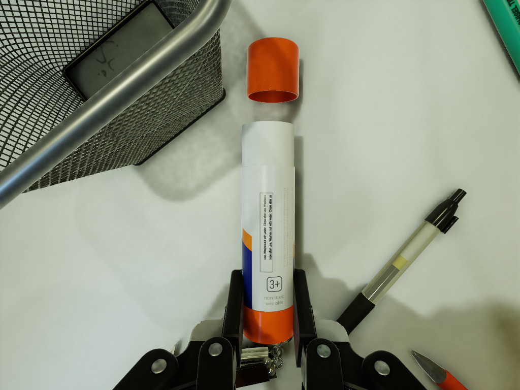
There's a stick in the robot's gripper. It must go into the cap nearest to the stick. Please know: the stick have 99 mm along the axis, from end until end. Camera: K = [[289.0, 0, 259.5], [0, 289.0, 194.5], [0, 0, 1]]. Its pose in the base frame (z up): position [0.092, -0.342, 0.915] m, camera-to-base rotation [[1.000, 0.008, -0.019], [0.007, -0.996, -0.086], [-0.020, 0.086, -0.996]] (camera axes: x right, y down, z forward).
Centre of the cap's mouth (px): [272, 97]
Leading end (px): [267, 126]
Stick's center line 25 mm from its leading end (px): [267, 179]
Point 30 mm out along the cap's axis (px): [271, 154]
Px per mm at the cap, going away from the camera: 0.5
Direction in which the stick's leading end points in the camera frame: [0.00, -1.00, -0.05]
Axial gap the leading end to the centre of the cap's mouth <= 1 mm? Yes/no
No
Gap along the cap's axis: 18 mm
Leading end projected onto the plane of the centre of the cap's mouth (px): [268, 87]
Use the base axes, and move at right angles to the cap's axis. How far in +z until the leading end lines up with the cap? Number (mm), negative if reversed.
-18
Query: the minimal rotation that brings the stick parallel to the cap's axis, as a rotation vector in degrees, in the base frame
[2, 0, 0]
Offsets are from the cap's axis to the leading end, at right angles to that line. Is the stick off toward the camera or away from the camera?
toward the camera
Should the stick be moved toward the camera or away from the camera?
away from the camera
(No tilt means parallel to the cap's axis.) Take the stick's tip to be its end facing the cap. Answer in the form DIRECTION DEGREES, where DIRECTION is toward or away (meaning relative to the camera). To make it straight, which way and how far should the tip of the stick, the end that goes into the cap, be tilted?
toward 2.3
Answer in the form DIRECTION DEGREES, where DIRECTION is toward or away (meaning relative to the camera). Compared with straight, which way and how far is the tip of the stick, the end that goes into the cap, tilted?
away 2.3
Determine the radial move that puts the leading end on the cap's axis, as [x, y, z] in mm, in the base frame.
[2.4, 0.1, -17.7]
